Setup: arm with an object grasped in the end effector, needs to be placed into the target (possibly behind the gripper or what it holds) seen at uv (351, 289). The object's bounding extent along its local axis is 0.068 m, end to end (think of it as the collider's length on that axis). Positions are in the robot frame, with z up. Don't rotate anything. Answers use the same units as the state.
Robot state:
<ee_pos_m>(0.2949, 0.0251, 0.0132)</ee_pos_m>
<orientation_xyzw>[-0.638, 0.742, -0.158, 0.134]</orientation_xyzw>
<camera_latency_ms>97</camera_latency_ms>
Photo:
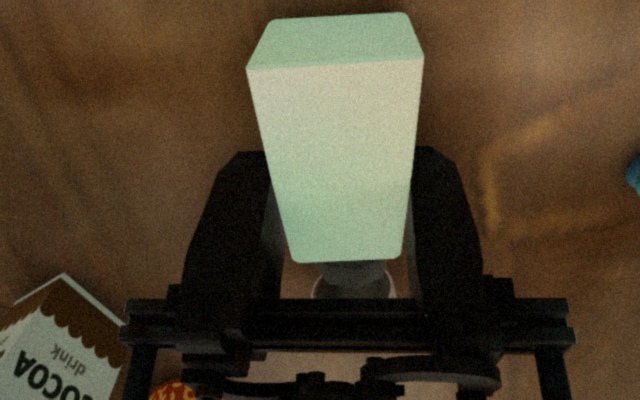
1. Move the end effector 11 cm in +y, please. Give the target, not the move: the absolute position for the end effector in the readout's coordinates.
(0.2949, 0.1351, 0.0132)
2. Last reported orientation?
[-0.638, 0.742, -0.158, 0.134]
